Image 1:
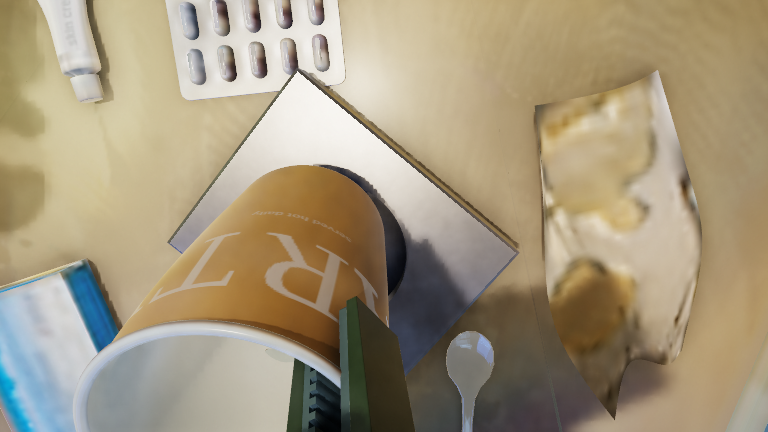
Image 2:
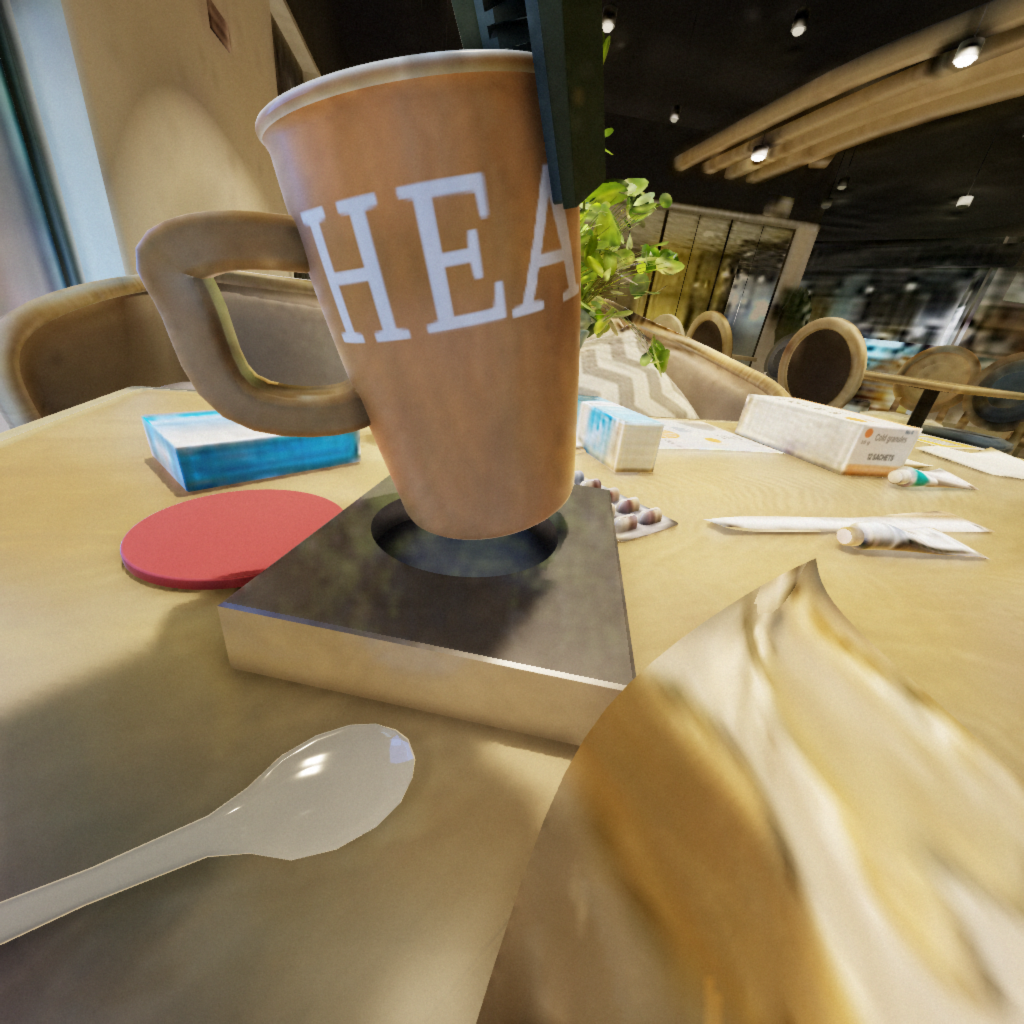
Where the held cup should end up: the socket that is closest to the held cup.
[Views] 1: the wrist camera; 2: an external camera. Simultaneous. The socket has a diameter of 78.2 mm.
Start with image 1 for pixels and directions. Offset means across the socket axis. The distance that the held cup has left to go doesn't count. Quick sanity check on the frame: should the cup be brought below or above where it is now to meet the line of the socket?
Below
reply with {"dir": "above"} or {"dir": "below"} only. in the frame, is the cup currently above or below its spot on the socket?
{"dir": "above"}
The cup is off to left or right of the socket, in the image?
Left
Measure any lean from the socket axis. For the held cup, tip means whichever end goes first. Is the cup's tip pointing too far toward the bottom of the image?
No
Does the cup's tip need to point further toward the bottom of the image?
Yes
